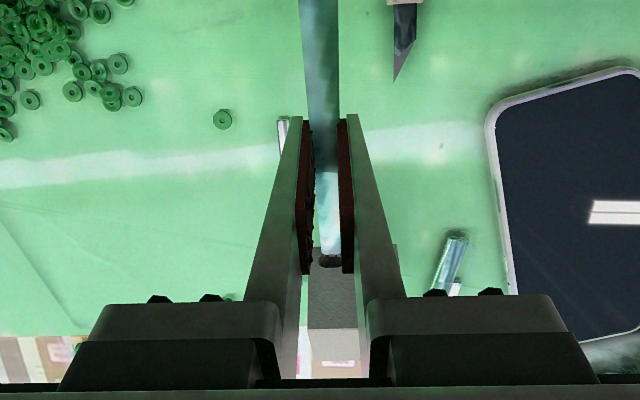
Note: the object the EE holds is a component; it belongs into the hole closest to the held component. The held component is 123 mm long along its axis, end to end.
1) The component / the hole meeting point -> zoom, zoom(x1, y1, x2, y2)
zoom(290, 200, 390, 300)
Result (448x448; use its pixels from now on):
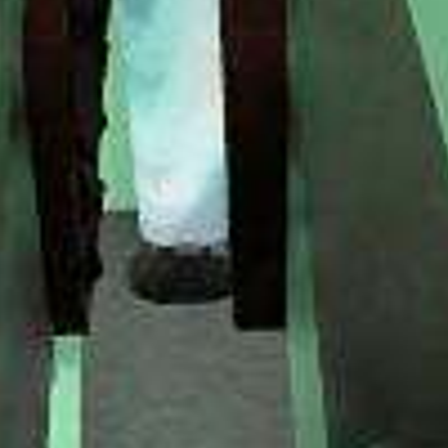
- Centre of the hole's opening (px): (184, 272)
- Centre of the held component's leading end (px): (186, 228)
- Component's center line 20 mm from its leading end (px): (180, 117)
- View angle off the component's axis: 30 deg
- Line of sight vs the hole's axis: 28 deg
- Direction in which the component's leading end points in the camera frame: [0.05, 0.60, 0.80]
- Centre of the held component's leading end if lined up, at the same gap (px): (183, 252)
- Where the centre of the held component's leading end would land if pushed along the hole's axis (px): (187, 248)
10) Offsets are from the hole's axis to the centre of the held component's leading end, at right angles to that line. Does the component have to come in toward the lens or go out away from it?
in
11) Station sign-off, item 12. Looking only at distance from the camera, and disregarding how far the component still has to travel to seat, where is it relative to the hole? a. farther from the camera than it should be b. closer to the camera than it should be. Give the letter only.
a
